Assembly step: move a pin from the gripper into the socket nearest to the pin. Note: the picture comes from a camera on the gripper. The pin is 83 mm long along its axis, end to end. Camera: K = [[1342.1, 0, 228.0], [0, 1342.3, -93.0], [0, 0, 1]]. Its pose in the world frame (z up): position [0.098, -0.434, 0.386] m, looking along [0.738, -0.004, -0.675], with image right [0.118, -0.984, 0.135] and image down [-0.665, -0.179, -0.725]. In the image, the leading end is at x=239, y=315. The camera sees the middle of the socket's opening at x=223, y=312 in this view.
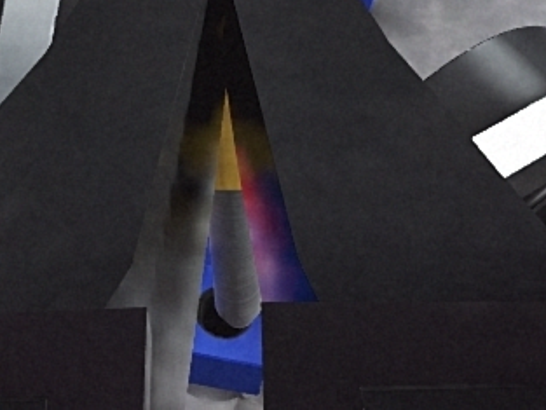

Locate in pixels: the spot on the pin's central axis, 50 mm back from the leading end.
x=229, y=142
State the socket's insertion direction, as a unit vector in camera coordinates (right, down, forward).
[-0.13, 0.73, 0.68]
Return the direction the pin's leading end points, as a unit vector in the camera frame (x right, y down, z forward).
[0.03, 0.65, 0.76]
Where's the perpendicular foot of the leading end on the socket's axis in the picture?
x=234, y=271
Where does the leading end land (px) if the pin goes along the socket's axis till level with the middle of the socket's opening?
x=228, y=355
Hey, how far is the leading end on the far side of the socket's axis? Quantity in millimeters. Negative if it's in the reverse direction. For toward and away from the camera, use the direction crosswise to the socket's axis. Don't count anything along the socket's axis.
-7.0
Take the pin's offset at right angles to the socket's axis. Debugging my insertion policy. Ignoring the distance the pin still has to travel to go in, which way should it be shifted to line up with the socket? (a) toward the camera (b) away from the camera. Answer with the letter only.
b
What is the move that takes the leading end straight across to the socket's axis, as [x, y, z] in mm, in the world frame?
[7.3, 1.6, 0.0]
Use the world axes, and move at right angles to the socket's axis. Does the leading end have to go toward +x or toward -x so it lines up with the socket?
+x
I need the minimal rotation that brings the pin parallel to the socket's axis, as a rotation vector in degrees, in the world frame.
[9, 8, 0]
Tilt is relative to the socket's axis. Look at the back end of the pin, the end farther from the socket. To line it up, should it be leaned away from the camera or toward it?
Away
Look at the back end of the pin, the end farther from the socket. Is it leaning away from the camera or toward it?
Toward it
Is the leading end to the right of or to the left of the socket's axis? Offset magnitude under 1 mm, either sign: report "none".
Right
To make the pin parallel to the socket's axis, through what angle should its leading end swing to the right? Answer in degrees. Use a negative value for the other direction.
-7.7
